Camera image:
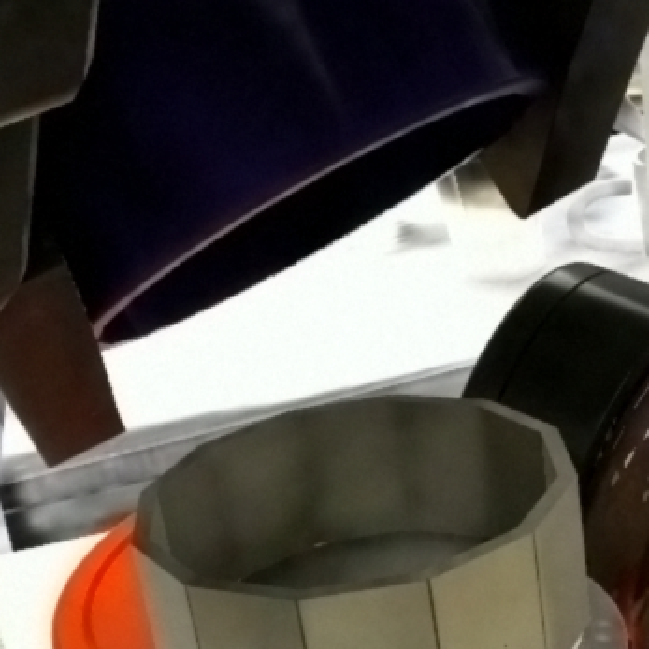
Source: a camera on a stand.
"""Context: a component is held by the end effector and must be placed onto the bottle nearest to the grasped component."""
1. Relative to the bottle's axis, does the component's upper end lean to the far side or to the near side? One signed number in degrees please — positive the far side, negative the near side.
23
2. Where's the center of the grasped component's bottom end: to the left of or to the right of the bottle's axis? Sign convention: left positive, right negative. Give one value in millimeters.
-0.5
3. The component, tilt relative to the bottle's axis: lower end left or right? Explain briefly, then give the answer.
Lower end at (315, 227)
10 mm back along its center line: (251, 109)
If it were straight, that would be at (293, 94)
The difference has a component of 44.5 px left
At about 13.58 px/mm, that's 44.5 / 13.58 = 3.3 mm
Its upper end leans asin(3.3 / 10) = 19° that way, so its lower end points right
Final answer: Right
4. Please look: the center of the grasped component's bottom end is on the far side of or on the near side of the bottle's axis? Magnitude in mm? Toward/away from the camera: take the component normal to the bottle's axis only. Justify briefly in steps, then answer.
Lower end at (315, 227), bottle at (350, 482)
Gap along the axis ≈ 19.7 mm
Pushed straight on, it lands at (354, 463)
Its miss has a component of 18.2 px to the far side
Scale that way ≈ 5.24 px/mm
Offset = 18.2 / 5.24 = 3.5 mm
Final answer: Far side, 3.5 mm
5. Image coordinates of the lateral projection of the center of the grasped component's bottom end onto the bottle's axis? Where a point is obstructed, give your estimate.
(310, 241)
